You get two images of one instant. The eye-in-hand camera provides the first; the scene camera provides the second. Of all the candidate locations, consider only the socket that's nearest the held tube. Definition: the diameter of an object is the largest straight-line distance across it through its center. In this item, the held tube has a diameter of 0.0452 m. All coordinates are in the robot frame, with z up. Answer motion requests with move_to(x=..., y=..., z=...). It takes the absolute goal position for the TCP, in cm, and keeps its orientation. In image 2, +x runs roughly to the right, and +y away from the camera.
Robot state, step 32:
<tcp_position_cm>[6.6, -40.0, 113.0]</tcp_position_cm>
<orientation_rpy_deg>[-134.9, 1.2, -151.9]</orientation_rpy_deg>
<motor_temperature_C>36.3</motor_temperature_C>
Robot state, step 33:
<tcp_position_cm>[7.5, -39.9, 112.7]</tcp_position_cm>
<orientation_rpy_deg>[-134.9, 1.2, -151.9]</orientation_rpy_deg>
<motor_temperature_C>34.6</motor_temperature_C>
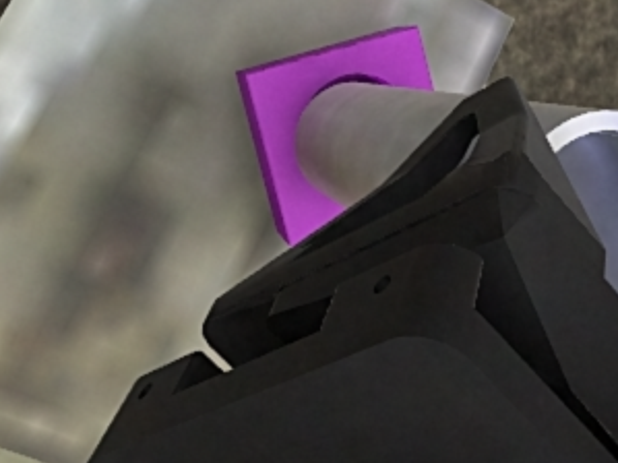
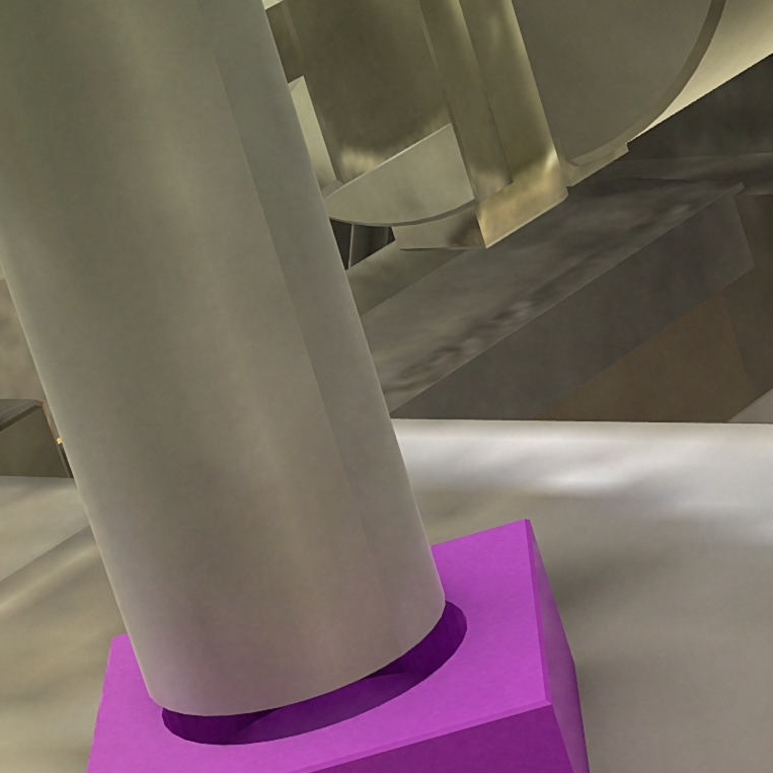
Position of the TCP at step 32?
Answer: [6.6, -40.0, 113.0]
